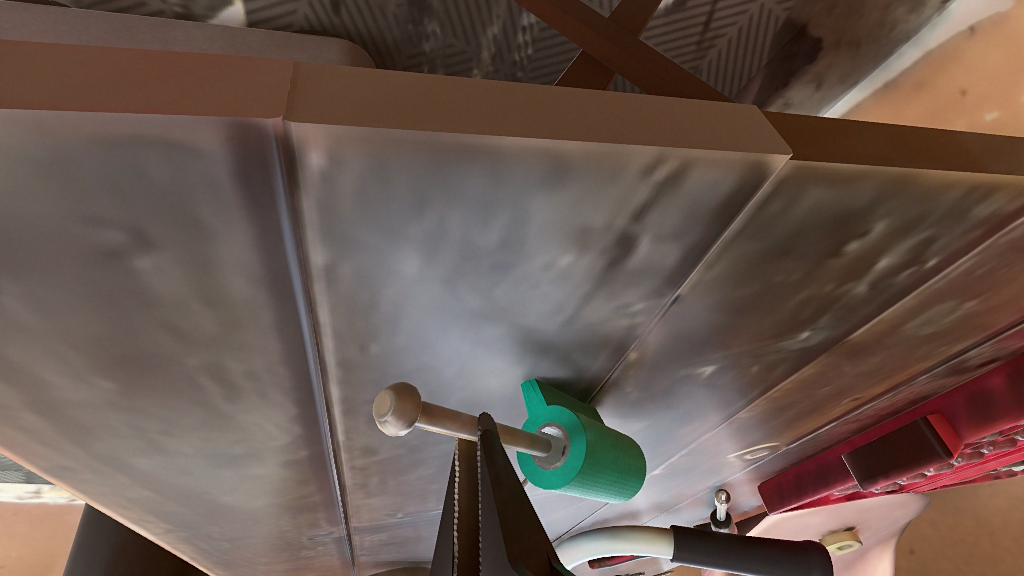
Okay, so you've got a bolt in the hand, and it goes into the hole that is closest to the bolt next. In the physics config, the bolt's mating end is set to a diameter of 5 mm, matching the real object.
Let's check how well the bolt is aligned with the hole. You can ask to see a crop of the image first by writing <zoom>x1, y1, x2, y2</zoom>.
<zoom>490, 390, 590, 490</zoom>
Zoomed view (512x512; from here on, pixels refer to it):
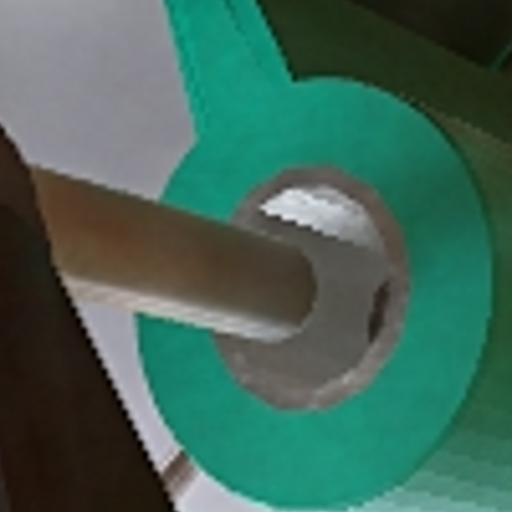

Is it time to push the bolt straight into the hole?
Yes. It's lined up and straight, so guide it straight in.
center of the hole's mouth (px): [305, 286]
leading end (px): [279, 290]
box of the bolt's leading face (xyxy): [237, 240, 322, 341]
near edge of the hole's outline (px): [387, 312]
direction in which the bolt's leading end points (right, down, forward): [0.56, 0.37, 0.74]
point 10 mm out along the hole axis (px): [198, 251]
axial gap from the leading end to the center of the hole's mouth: 2 mm
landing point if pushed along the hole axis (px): [303, 298]
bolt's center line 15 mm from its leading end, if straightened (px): [107, 236]
